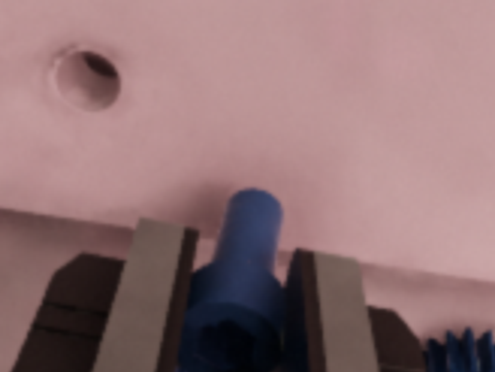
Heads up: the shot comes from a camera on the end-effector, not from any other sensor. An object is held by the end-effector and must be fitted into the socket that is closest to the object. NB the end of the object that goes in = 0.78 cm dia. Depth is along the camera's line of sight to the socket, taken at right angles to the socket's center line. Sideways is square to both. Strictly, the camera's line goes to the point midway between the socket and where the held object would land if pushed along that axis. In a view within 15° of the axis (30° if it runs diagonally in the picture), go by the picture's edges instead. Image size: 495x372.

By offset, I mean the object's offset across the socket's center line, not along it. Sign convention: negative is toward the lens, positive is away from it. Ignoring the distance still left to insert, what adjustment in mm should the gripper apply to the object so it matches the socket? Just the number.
-4.1

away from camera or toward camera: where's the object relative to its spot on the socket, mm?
away from camera, 4.1 mm

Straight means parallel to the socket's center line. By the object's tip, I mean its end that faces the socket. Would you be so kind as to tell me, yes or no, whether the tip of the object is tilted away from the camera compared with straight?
No

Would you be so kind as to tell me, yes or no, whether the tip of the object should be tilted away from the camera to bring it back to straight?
Yes

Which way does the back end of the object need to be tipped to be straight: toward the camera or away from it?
The back end needs to be tipped toward the camera.

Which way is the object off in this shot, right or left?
It's off to the right.

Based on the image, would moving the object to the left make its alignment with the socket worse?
No
